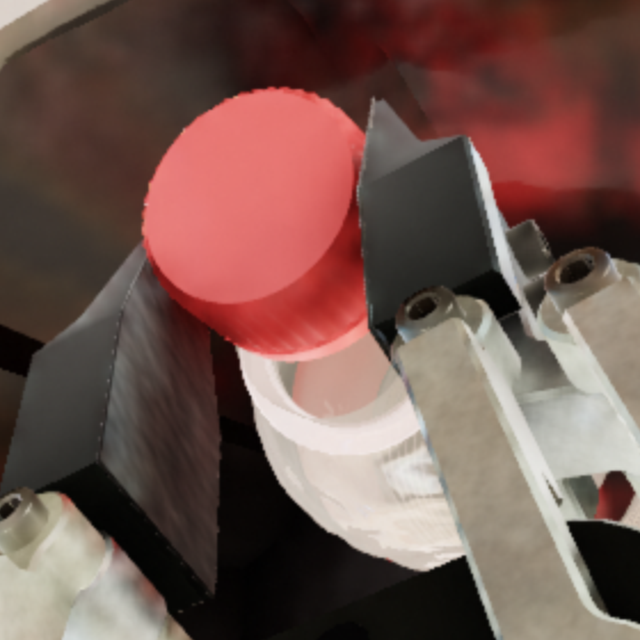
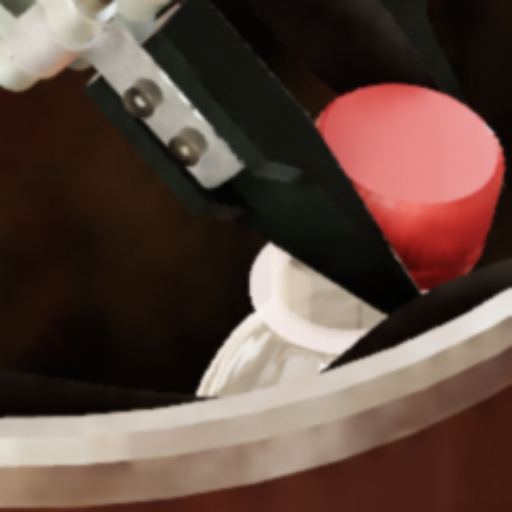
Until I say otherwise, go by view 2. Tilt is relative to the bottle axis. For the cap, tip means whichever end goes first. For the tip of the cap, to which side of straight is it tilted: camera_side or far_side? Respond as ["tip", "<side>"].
["tip", "far_side"]
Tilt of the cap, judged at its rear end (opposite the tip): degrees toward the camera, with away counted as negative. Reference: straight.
2°
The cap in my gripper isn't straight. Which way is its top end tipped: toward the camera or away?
Toward the camera.
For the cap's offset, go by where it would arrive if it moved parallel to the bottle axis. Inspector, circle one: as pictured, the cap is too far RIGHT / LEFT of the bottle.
Right
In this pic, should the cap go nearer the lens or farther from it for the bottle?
Farther
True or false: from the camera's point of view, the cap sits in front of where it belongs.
True
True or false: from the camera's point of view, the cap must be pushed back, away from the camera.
True
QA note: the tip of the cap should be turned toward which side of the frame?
Right
